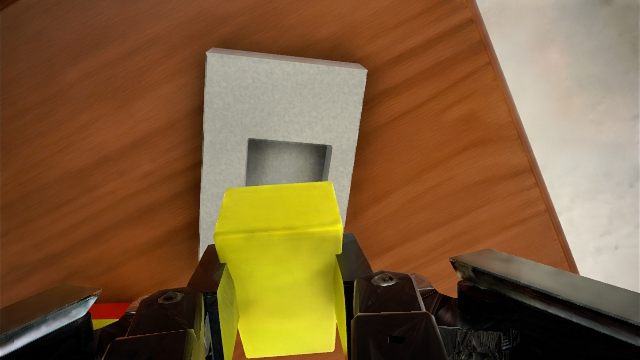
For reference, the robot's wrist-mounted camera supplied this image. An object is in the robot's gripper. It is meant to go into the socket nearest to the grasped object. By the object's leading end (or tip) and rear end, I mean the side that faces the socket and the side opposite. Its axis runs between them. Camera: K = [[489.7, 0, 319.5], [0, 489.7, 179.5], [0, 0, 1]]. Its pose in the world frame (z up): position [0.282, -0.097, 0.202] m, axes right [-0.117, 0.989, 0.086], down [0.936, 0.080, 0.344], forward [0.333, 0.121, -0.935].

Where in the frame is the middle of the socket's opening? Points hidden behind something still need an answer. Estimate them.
(283, 216)
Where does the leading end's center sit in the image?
(286, 272)
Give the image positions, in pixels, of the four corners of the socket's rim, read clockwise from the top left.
(247, 137), (332, 145), (314, 285), (237, 281)
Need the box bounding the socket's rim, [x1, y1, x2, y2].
[237, 137, 332, 285]
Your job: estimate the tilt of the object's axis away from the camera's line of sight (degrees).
34
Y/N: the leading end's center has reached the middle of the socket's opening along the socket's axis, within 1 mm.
No
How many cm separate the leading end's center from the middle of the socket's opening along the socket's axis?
5.36 cm
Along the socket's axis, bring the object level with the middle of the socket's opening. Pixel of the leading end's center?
(283, 203)
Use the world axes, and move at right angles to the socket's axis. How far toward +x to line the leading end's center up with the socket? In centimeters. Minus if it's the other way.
0.55
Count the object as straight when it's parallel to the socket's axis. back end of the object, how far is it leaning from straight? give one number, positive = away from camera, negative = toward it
+4°
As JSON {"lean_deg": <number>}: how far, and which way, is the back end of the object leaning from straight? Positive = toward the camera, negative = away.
{"lean_deg": -4}
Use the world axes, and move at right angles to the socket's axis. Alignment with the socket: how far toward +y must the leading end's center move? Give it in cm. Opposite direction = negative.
0.05
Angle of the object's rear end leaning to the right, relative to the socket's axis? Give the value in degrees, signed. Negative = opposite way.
-1
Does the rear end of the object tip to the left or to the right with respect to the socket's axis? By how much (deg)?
1° left
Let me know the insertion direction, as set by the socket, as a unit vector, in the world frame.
[0.00, 0.00, -1.00]
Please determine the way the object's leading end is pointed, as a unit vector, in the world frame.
[-0.06, 0.00, -1.00]
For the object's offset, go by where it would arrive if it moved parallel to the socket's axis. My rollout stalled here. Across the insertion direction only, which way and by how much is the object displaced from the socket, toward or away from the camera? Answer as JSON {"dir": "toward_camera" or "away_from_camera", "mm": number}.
{"dir": "toward_camera", "mm": 5.5}
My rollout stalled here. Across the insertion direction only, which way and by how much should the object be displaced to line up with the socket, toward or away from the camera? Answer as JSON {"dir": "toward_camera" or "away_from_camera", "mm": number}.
{"dir": "away_from_camera", "mm": 5.5}
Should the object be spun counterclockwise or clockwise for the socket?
Clockwise
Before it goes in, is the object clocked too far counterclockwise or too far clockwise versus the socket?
counterclockwise
